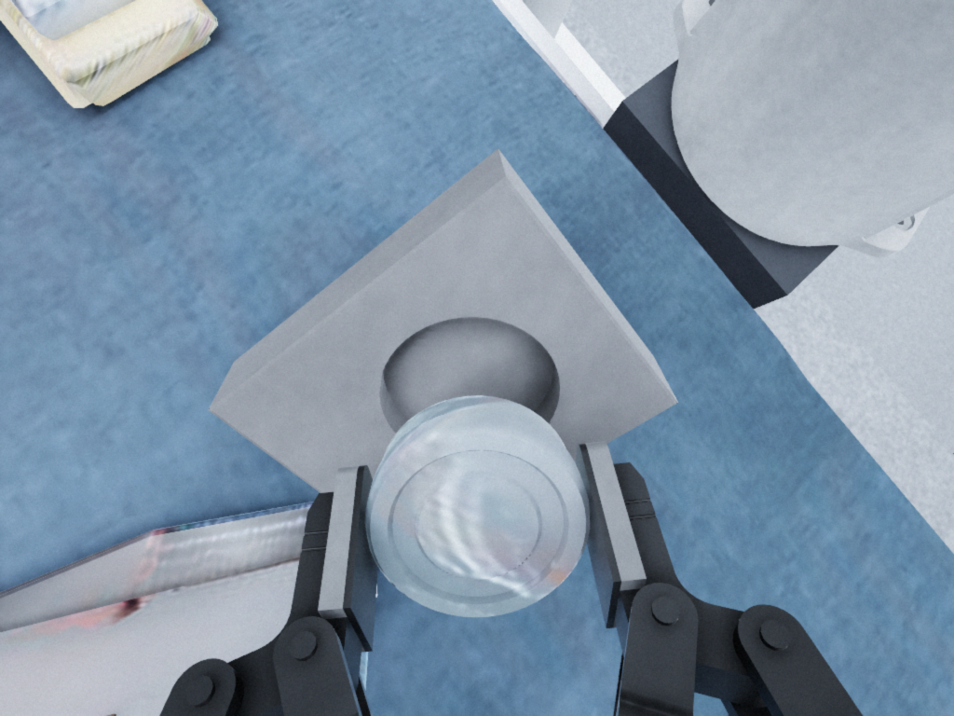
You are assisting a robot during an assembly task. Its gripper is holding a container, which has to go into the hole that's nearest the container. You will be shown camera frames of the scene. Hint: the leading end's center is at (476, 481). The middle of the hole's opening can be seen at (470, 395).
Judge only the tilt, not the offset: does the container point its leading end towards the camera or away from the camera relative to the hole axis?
Away
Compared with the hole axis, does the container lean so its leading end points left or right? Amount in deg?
0 degrees
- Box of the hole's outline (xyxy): [379, 317, 559, 462]
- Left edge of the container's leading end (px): (381, 486)
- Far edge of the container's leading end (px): (480, 559)
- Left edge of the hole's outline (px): (379, 401)
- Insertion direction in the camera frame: [-0.04, -0.55, 0.84]
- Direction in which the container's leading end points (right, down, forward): [-0.03, -0.33, 0.94]
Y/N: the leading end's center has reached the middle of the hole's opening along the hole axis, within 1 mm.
No
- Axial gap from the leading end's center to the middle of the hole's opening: 37.2 mm
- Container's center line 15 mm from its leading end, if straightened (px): (478, 525)
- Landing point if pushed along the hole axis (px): (471, 397)
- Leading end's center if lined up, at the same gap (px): (474, 479)
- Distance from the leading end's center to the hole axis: 0.6 mm
